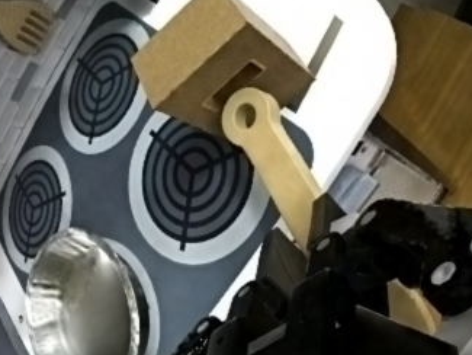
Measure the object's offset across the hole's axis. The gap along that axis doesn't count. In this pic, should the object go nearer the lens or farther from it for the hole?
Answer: Nearer
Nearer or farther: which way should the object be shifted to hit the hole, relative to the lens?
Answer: Nearer
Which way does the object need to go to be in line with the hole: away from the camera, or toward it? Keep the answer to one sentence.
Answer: It needs to go toward the camera.
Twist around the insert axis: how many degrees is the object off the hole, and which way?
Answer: 6°, counterclockwise
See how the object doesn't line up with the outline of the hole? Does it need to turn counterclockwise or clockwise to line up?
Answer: clockwise
